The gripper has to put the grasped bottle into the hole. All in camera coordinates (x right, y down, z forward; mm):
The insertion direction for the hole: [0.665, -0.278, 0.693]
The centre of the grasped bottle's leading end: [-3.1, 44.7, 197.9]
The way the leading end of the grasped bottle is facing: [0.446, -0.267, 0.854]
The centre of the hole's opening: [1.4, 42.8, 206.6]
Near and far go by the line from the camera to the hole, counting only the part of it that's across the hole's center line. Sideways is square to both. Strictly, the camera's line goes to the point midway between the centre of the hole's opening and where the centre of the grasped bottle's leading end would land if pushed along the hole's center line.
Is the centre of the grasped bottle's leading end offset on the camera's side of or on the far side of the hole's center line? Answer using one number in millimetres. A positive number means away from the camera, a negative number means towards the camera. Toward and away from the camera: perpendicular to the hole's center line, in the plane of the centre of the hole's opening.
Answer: -2.8
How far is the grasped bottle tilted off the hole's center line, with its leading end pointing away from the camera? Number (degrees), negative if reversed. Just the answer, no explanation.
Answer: 14
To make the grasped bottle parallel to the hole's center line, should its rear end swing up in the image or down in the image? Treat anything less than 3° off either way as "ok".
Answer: up
